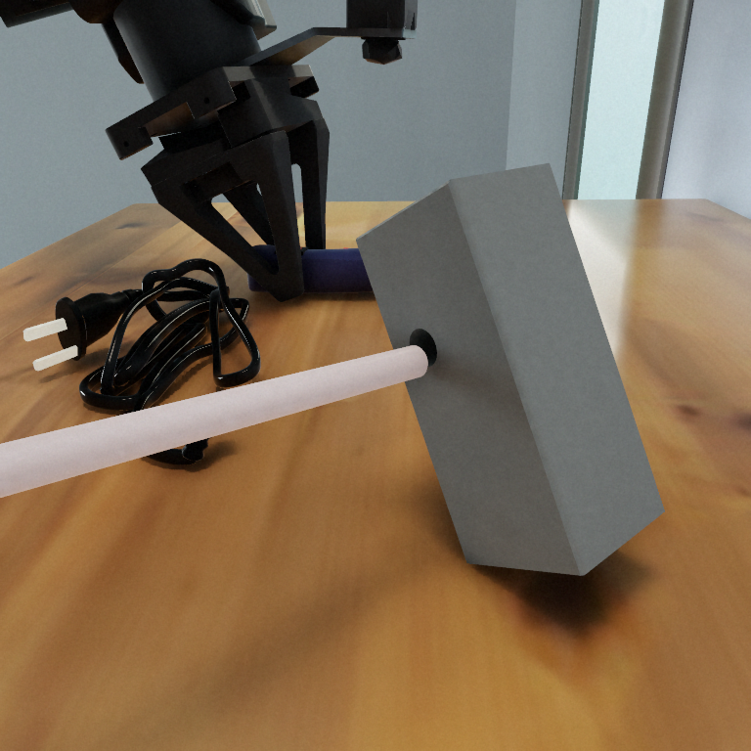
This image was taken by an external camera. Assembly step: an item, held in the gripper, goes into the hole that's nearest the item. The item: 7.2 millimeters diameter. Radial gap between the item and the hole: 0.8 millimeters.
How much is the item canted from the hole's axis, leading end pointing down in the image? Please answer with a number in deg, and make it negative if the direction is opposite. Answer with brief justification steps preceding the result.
Leading end at x=417, y=360
50 mm back along its center line: x=216, y=413
If it were straight, that would be at x=211, y=438
The difference has a component of 21.0 px up in the image
At about 5.74 px/mm, that's 21.0 / 5.74 = 3.7 mm
Its rear end leans asin(3.7 / 50) = 4° that way, so its leading end points down in the image
So: 4
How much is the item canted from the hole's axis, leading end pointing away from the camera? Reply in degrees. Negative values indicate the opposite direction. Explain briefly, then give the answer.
If it were straight, the item would be seen about 51° from end-on
It's seen about 45° from end-on
Its rear end leans 51 - 45 = 6° toward the camera, so its leading end points away from the camera
So: 6
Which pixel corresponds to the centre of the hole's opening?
x=422, y=347
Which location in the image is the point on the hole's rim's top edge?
x=415, y=329
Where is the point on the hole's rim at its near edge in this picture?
x=435, y=343
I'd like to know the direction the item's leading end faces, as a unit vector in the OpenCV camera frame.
[0.73, -0.19, 0.66]
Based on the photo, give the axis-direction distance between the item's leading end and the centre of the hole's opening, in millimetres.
2.3 mm
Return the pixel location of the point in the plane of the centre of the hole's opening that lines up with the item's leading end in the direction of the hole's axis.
x=424, y=358
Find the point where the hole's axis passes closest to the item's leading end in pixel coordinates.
x=415, y=350
